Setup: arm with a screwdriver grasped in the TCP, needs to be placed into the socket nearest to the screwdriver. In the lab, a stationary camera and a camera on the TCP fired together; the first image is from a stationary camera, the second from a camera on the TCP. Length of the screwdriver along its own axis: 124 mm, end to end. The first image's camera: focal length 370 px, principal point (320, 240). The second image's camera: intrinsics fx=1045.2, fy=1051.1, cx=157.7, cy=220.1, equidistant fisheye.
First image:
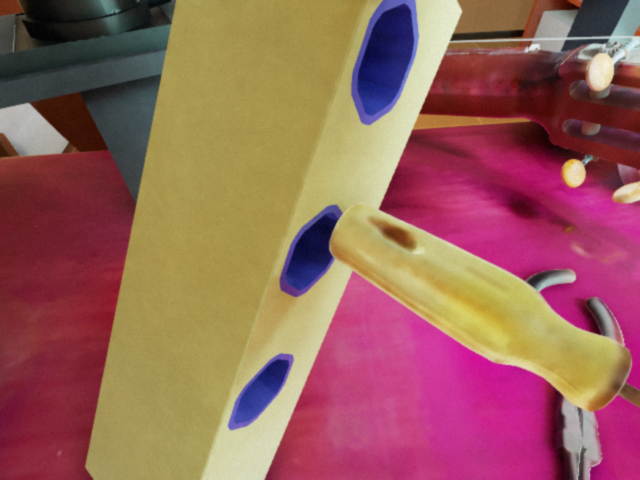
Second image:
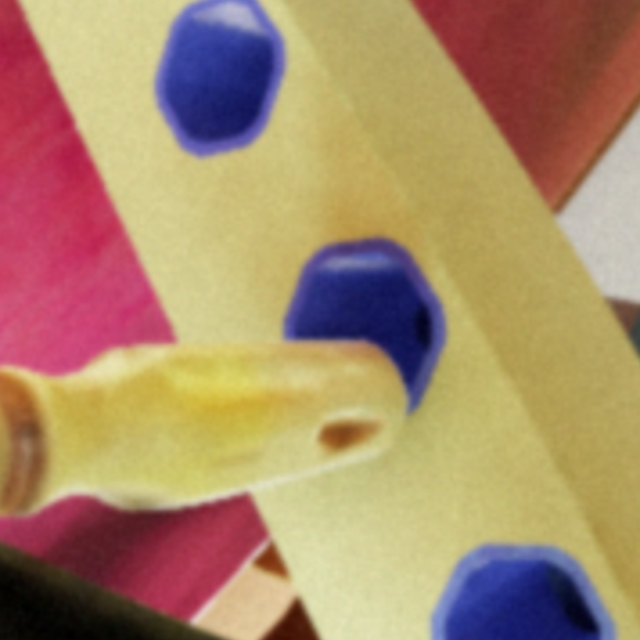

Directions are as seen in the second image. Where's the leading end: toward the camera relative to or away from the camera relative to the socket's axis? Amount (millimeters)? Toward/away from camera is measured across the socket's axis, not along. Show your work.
The second image: leading end at (362, 398), socket at (360, 332)
The first image: leading end at (345, 228), socket at (315, 252)
Let g be the gap along the axis, d the offset away from the second image's camera, and s the offset downward in the second image
s ≈ 9.9 mm
In the second image it looks 0.5 mm out along the axis: 0.54 g + 0.84 d - 0.05 s = 0.5
In the first image it looks 3.7 mm out along the axis: 0.9 g + 0.43 d + 0.01 s = 3.7
Solving: g = 5.0 mm, d = -2.0 mm
Final answer: Toward, 2.0 mm
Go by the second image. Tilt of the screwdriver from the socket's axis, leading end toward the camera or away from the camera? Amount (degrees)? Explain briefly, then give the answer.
If it were straight, the screwdriver would be seen about 33° from end-on
It's seen about 35° from end-on
Its back end leans 35 - 33 = 2° away from the camera, so its leading end points toward the camera
Final answer: Toward, 2 degrees
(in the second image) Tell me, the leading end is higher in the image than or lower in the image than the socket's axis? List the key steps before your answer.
Leading end at (362, 398), socket at (360, 332)
Gap along the axis ≈ 5.0 mm
Pushed straight in, it lands at (380, 395)
Its miss has a component of 65.1 px down in the image
Scale that way ≈ 6.57 px/mm
Offset = 65.1 / 6.57 = 9.9 mm
Final answer: Lower
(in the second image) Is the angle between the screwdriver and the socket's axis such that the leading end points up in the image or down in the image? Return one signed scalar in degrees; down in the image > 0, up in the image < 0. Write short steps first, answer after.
Leading end at (362, 398)
50 mm back along its center line: (106, 431)
If it were straight, that would be at (118, 440)
The difference has a component of 10.4 px up in the image
At about 8.87 px/mm, that's 10.4 / 8.87 = 1.2 mm
Its back end leans asin(1.2 / 50) = 1° that way, so its leading end points down in the image
Final answer: 1
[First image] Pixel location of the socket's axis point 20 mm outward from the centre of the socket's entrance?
(374, 287)
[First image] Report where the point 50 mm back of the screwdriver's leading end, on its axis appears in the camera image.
(527, 333)
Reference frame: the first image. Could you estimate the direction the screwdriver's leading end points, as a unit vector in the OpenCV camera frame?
[-0.78, -0.48, 0.40]
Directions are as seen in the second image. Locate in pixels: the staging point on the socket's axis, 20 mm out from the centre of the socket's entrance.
(282, 339)
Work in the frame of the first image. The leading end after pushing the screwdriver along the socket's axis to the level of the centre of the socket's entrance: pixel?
(331, 220)
